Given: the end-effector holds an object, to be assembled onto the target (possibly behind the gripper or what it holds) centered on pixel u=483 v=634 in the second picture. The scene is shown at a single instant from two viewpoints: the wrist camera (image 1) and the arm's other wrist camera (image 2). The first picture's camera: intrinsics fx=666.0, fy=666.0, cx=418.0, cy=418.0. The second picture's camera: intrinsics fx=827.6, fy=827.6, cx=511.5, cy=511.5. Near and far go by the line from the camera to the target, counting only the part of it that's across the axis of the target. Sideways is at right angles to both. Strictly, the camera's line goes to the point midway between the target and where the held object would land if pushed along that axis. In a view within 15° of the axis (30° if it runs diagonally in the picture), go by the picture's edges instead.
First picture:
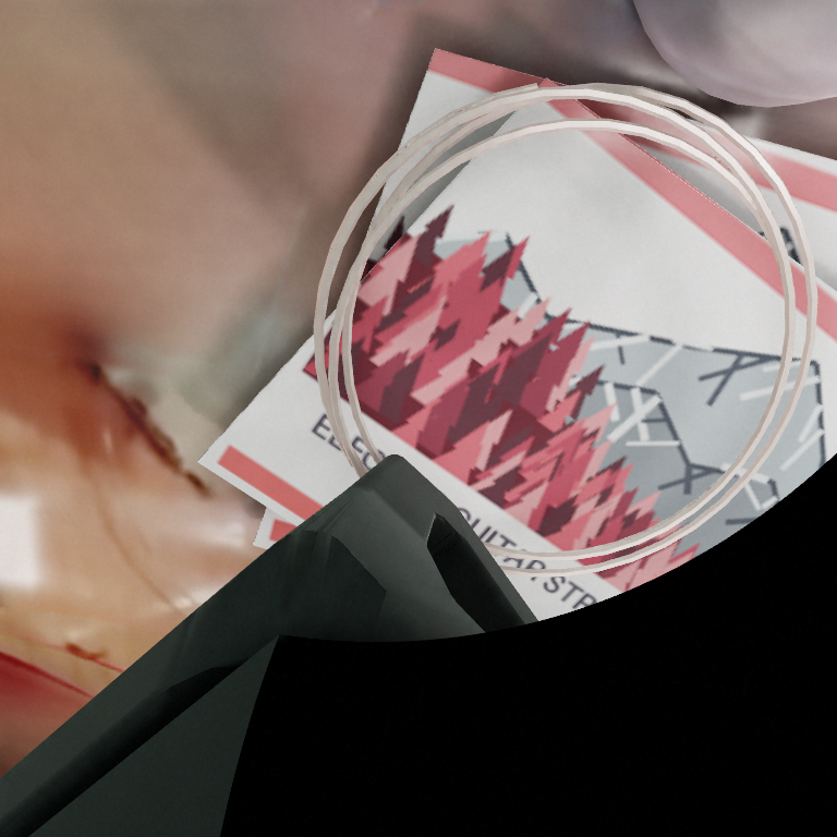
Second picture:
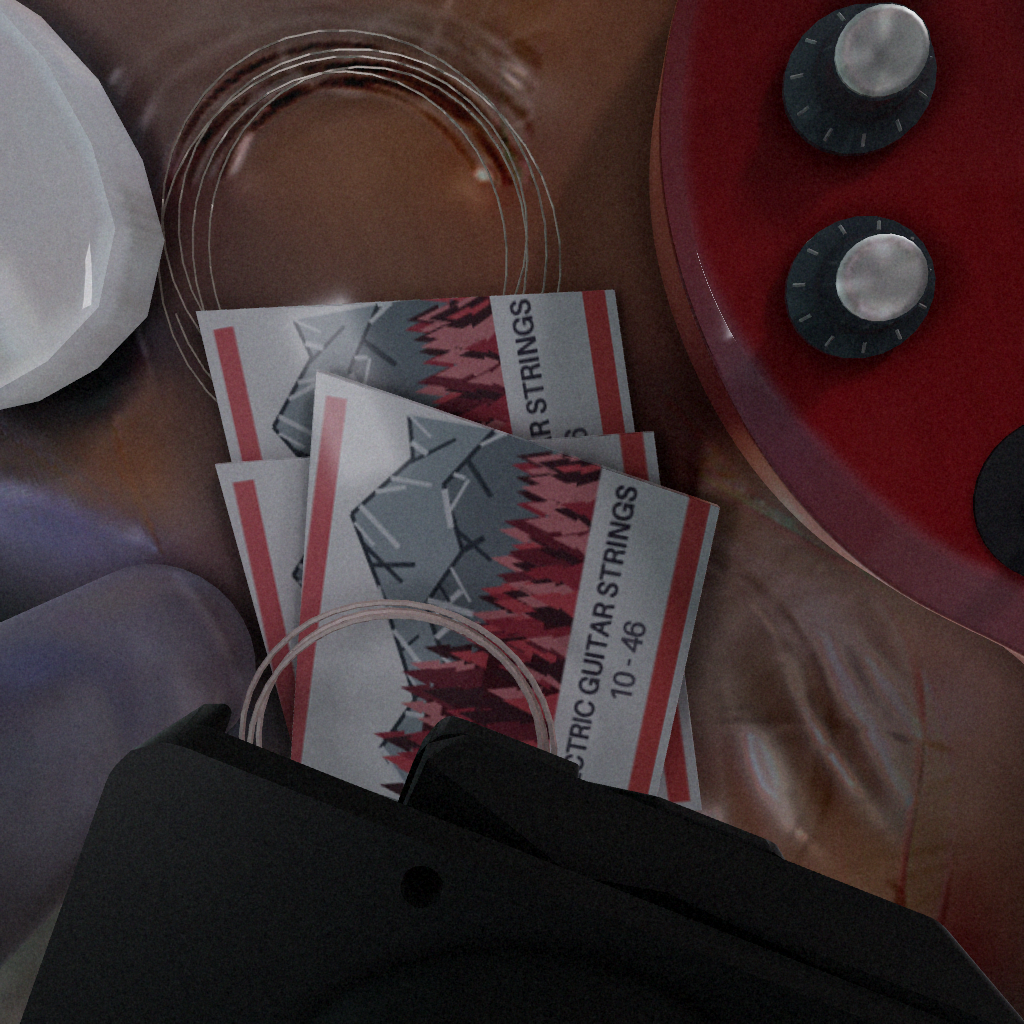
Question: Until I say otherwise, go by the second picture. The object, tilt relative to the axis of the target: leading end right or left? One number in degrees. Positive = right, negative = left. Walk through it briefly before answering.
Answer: Leading end at (392, 752)
10 mm back along its center line: (381, 774)
If it were straight, that would be at (381, 775)
The difference has a component of 0.6 px left
At about 4.83 px/mm, that's 0.6 / 4.83 = 0.1 mm
Its back end leans asin(0.1 / 10) = 1° that way, so its leading end points right
Answer: 1

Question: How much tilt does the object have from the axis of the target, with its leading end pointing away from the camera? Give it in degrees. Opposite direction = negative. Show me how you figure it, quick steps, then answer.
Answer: If it were straight, the object would be seen about 29° from end-on
It's seen about 28° from end-on
Its back end leans 29 - 28 = 1° towards the camera, so its leading end points away from the camera
Answer: 1

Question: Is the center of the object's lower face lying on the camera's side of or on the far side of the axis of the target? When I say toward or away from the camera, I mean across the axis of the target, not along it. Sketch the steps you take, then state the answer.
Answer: The second picture: leading end at (392, 752), target at (483, 634)
The first picture: leading end at (559, 348), target at (579, 439)
Let g be the gap along the axis, d the offset away from the second picture's camera, and s the offset to the right in the second picture
s ≈ -8.5 mm
In the second picture it looks 30.8 mm out along the axis: 0.34 g + 0.94 d + 0.06 s = 30.8
In the first picture it looks -12.8 mm out along the axis: 0.41 g - 0.89 d + 0.21 s = -12.8
Solving: g = 25.5 mm, d = 24.1 mm
Answer: Far side
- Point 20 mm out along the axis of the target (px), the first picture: (602, 486)
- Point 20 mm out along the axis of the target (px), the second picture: (473, 663)
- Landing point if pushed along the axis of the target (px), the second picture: (415, 705)
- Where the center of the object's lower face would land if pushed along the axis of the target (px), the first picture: (538, 313)
